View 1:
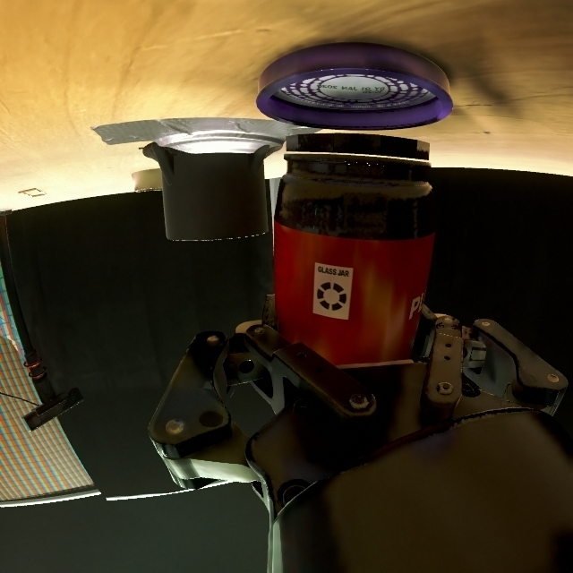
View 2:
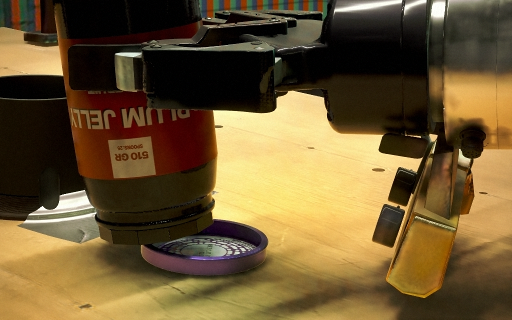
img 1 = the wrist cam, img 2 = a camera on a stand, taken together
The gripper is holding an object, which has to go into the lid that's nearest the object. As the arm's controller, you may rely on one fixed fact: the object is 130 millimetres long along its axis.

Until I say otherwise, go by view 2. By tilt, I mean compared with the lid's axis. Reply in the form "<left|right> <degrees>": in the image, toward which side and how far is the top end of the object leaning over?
left 8
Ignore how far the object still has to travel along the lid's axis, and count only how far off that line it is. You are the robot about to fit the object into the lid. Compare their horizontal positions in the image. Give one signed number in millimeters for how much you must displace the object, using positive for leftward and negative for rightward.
-24.2 mm
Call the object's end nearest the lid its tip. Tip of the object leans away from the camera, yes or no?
No
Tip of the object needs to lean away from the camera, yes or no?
Yes
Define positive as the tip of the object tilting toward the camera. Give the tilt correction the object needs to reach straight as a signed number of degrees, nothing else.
-3
